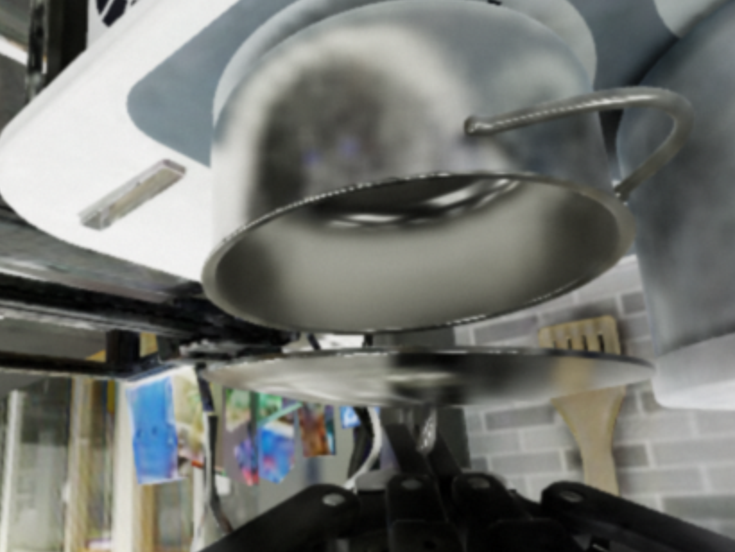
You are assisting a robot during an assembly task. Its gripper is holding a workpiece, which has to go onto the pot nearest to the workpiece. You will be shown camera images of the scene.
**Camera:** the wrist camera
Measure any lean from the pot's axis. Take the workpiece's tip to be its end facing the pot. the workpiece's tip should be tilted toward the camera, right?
no
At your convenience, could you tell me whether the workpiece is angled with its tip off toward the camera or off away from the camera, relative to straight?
Toward
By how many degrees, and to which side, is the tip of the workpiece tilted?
5° to the right
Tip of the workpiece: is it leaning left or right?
Right.
